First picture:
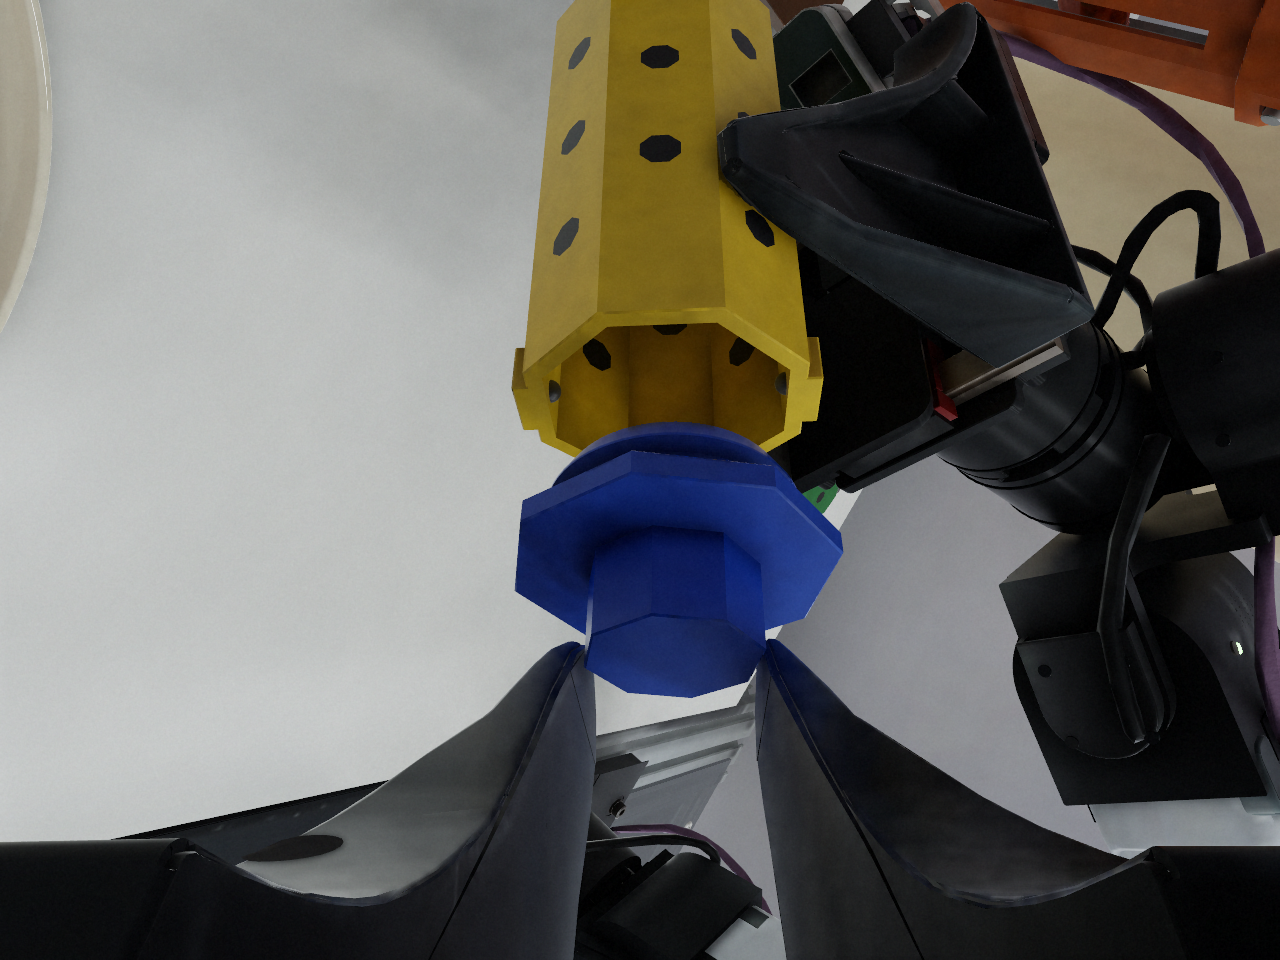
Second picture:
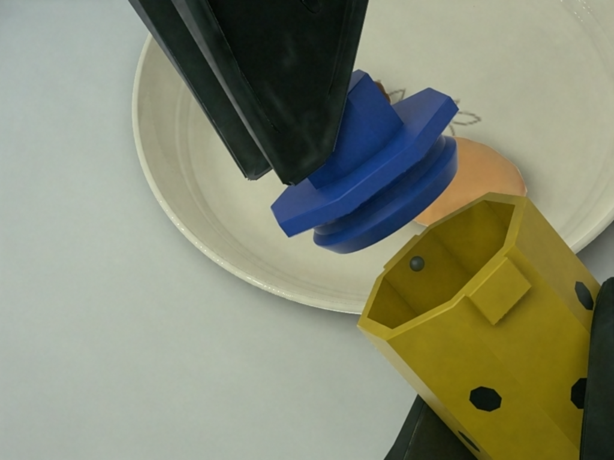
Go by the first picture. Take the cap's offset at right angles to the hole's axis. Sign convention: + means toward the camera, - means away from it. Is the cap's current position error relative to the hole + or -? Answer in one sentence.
The error is +.
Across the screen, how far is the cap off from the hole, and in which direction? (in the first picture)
0.8 mm to the right
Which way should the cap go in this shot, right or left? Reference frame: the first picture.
It should go left.
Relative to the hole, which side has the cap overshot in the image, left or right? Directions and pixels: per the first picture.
Right
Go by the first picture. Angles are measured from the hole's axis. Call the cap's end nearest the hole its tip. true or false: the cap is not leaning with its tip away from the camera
false
